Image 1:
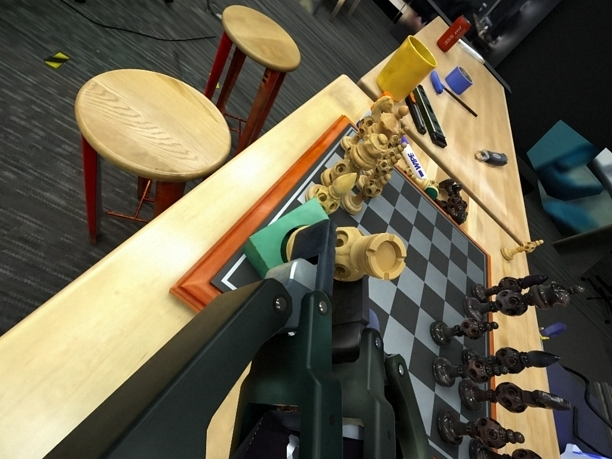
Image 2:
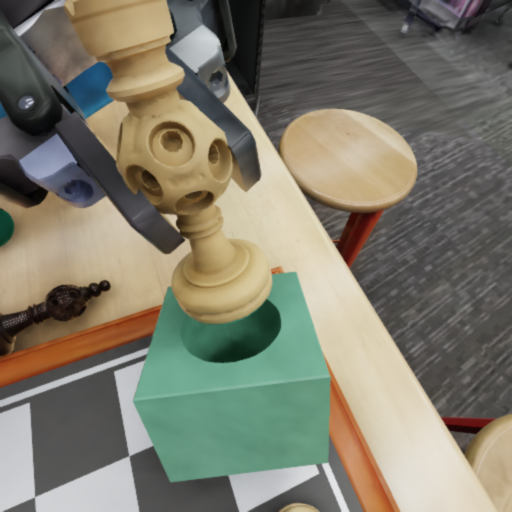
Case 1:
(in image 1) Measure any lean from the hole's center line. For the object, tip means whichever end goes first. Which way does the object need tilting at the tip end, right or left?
Right

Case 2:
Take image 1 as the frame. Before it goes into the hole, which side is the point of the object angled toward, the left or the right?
It's angled toward the left.

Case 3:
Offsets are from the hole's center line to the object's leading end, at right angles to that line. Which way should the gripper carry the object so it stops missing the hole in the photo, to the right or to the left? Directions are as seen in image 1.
It should carry it to the right.

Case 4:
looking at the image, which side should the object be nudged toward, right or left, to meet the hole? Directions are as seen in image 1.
right

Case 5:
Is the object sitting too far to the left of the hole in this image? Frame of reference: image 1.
Yes
